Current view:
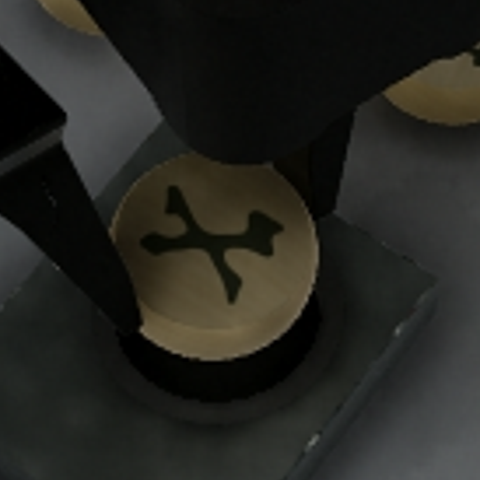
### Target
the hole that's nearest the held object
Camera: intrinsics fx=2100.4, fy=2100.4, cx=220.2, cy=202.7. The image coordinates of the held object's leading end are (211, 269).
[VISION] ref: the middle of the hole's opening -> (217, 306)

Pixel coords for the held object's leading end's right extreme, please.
(309, 261)
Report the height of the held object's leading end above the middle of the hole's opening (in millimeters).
18 mm
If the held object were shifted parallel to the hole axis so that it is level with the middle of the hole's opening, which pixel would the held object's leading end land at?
(216, 314)
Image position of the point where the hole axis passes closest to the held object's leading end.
(212, 261)
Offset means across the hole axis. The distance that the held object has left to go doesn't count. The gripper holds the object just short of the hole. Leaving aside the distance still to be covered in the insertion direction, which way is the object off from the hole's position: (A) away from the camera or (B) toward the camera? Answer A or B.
B
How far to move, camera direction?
2 mm away from the camera.
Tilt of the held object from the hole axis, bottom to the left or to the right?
Left
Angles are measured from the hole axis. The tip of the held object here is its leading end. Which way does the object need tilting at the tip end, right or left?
Right
